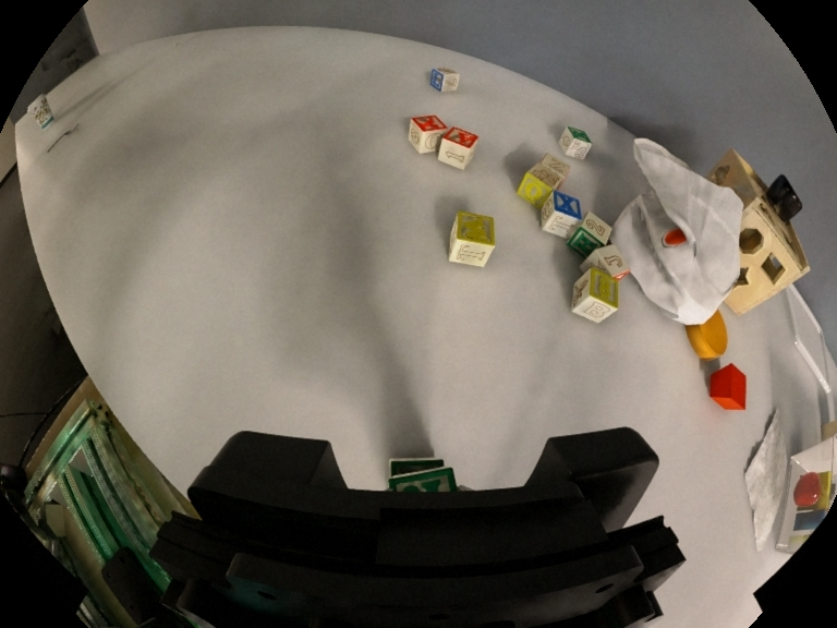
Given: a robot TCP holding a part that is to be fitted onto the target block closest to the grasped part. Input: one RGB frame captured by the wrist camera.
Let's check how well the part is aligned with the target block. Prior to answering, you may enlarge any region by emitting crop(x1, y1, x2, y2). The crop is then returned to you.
crop(350, 440, 490, 580)
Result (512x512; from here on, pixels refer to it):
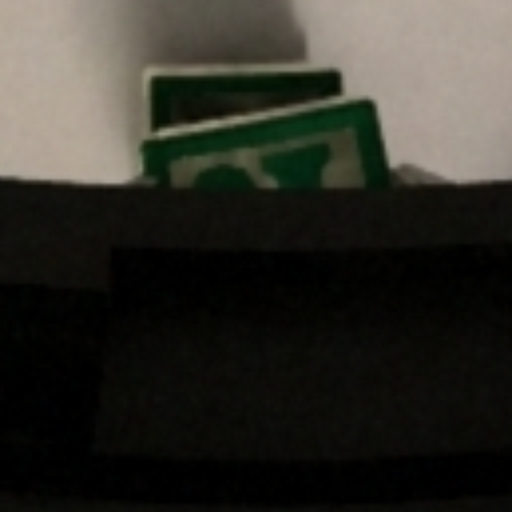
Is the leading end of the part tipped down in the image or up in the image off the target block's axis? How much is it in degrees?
Unclear from this view: probably between 12° up and 17° down. I'd look again from closer, or from another side.
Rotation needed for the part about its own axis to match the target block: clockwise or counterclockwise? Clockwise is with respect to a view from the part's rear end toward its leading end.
Clockwise
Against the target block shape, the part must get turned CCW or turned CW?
CW
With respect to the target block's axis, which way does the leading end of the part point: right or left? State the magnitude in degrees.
Can't tell exactly from this view: somewhere between 7° left and 22° right. I'd look again from closer, or from another side.
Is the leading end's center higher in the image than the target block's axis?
No
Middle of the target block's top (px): (250, 168)
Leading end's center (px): (276, 207)
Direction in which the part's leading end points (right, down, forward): [0.01, 0.45, 0.89]
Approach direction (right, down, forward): [-0.11, 0.41, 0.91]
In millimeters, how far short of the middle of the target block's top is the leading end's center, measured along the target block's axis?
Hard to tell when looking along the axis: roughly 0 to 18 mm. A look from the side would help.
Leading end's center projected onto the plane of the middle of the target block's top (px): (273, 204)
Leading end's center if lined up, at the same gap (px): (252, 170)
